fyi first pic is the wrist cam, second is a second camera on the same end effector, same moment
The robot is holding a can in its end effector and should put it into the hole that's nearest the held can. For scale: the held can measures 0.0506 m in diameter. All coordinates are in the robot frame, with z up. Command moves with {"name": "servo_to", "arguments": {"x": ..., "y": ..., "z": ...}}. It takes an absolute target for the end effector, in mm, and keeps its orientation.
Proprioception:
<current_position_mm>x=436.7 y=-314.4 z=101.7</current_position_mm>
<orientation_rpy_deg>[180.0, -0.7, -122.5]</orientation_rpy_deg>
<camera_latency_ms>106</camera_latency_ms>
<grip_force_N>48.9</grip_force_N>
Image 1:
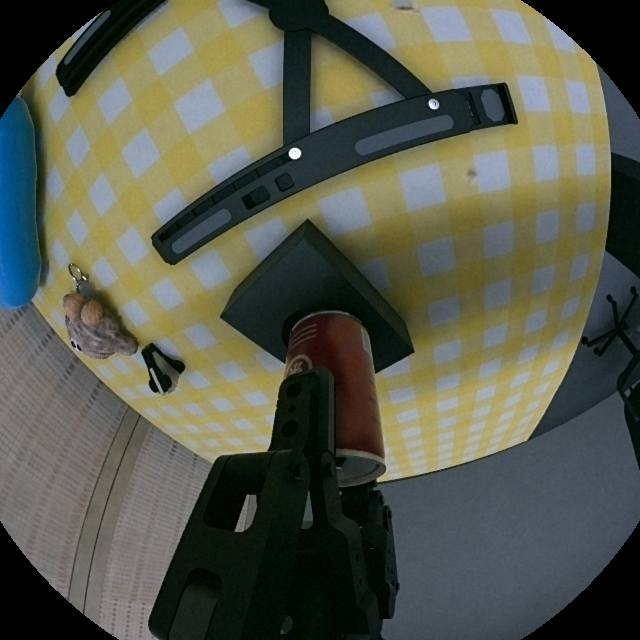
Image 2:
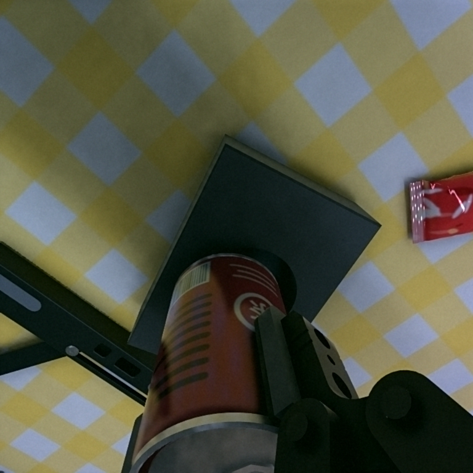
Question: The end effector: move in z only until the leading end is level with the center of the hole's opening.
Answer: {"name": "servo_to", "arguments": {"x": 436.7, "y": -314.4, "z": 89.3}}
